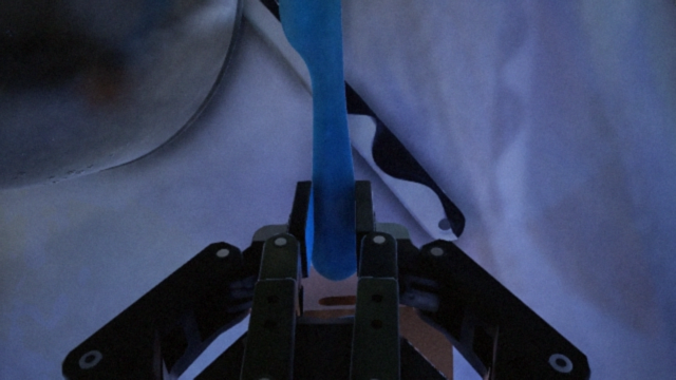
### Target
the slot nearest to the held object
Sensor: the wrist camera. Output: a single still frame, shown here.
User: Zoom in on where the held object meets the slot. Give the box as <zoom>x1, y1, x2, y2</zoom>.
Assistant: <zoom>200, 90, 480, 370</zoom>
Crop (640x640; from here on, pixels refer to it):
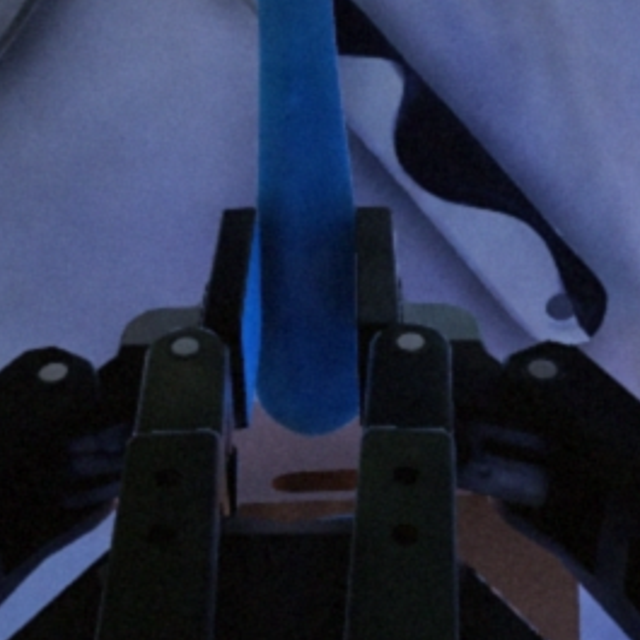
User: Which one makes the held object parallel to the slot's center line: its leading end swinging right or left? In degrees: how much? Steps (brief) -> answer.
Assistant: Leading end at (314, 435)
50 mm back along its center line: (303, 186)
If it were straight, that would be at (297, 183)
The difference has a component of 5.6 px right
At about 5.38 px/mm, that's 5.6 / 5.38 = 1.0 mm
Its back end leans asin(1.0 / 50) = 1° that way, so its leading end points left
=> 1° right
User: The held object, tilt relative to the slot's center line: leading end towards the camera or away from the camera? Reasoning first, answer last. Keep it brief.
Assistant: If it were straight, the held object would be seen about 69° from end-on
It's seen about 65° from end-on
Its back end leans 69 - 65 = 4° towards the camera, so its leading end points away from the camera
=> Away
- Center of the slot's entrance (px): (333, 480)
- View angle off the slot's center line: 67°
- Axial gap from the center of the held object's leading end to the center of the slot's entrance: 9.2 mm
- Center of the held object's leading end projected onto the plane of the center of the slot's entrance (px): (317, 480)
